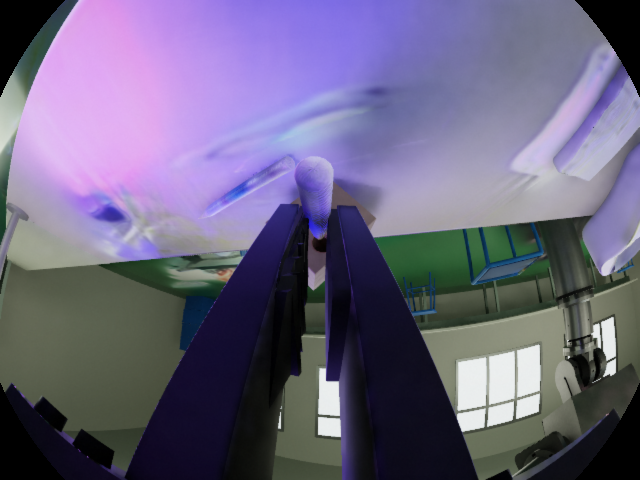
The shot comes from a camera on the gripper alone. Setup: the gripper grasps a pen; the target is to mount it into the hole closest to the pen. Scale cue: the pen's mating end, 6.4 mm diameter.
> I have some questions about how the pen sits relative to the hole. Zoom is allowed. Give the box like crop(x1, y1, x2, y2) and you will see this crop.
crop(260, 180, 360, 280)
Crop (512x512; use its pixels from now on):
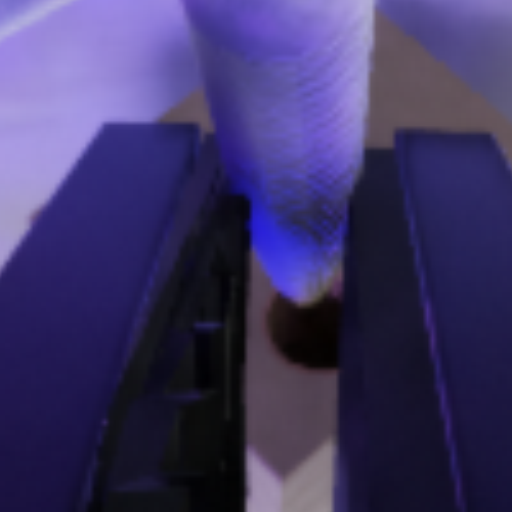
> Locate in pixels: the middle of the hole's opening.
(319, 321)
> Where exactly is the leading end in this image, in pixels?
(305, 288)
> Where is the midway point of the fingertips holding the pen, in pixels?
(292, 331)
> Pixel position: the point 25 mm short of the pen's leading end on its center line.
(299, 209)
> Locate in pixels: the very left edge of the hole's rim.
(267, 315)
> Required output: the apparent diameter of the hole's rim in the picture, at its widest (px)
105
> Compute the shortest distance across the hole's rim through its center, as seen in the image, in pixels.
94
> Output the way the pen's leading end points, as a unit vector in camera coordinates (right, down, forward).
[0.02, 0.20, 0.98]
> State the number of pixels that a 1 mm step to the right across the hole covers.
10.6
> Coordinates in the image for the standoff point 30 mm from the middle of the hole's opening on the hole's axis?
(343, 154)
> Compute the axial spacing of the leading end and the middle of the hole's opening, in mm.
9
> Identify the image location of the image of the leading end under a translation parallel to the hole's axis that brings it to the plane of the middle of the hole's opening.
(300, 329)
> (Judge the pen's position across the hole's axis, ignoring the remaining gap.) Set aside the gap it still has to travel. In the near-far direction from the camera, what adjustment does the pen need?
Move it farther from the camera.
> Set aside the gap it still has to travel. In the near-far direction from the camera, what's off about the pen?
It's too near the camera.
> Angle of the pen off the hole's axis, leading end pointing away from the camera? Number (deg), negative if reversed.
13
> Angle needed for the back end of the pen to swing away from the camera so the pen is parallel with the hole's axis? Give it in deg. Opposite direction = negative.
13
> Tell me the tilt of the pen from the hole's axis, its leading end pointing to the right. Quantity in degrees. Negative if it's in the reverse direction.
2
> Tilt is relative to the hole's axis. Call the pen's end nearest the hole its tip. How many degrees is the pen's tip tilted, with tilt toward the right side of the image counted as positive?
2°
